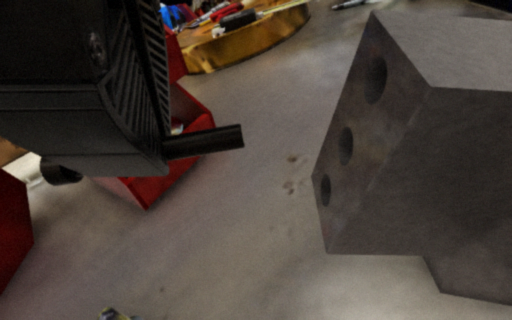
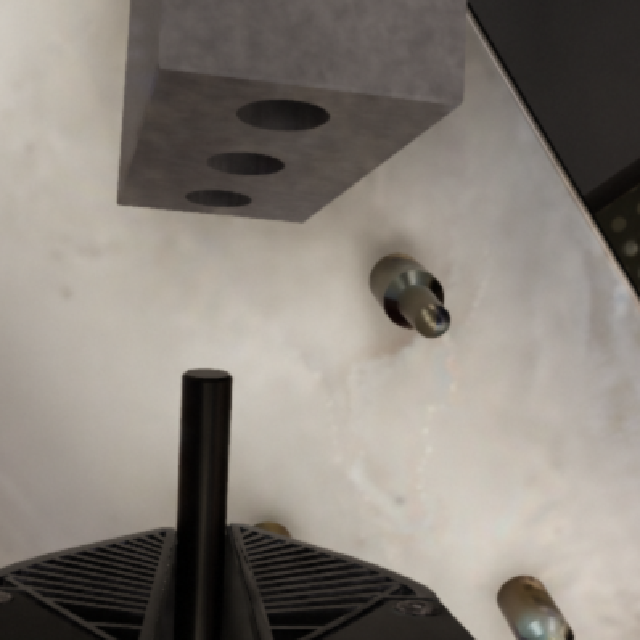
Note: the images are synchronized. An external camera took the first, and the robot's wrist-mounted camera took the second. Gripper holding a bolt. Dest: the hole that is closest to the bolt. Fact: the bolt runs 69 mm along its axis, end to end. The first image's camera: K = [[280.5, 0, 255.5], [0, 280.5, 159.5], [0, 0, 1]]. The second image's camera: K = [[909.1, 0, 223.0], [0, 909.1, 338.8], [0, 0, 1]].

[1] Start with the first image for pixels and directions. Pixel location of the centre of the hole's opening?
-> (345, 146)
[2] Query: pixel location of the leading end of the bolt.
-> (243, 135)
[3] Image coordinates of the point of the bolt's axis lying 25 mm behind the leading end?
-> (172, 148)
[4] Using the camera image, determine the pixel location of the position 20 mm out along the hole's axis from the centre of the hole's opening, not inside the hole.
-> (286, 143)
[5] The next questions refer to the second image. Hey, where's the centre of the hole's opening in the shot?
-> (245, 164)
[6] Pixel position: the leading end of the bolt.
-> (207, 373)
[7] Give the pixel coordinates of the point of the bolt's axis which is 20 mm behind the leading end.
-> (202, 493)
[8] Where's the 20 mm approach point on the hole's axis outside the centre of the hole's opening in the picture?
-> (238, 286)
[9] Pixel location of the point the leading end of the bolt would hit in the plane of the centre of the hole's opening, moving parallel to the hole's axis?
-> (219, 163)
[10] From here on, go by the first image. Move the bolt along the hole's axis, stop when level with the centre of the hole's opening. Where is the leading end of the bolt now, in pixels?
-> (341, 140)
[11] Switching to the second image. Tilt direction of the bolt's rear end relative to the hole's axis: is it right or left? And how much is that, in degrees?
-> 1° right
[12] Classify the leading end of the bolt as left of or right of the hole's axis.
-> Left
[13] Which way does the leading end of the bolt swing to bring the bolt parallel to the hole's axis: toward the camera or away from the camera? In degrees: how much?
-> 15° away
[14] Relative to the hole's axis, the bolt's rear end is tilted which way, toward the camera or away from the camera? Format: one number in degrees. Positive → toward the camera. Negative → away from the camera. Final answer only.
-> -15
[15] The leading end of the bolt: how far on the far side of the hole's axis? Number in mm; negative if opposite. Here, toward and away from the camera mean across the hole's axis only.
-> +0.3
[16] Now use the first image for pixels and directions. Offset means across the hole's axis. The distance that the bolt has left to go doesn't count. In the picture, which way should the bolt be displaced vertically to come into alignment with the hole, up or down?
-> Down
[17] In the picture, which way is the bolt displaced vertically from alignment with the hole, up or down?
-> Up
